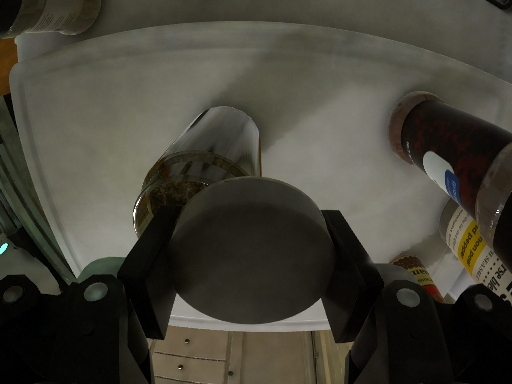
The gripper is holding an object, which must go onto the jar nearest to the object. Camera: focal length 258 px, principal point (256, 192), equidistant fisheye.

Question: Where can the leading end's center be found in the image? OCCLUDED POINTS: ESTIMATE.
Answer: (250, 245)
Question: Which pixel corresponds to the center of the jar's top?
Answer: (191, 233)
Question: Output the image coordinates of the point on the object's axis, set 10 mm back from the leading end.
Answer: (251, 269)
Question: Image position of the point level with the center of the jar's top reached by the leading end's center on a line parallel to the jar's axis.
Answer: (251, 240)
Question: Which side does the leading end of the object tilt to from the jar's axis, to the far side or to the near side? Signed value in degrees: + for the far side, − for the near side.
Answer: 2
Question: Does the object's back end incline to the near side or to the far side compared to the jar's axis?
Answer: Near side
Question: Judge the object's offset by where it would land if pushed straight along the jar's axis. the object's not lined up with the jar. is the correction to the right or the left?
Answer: to the left
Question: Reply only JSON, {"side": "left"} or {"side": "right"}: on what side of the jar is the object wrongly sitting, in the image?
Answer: {"side": "right"}
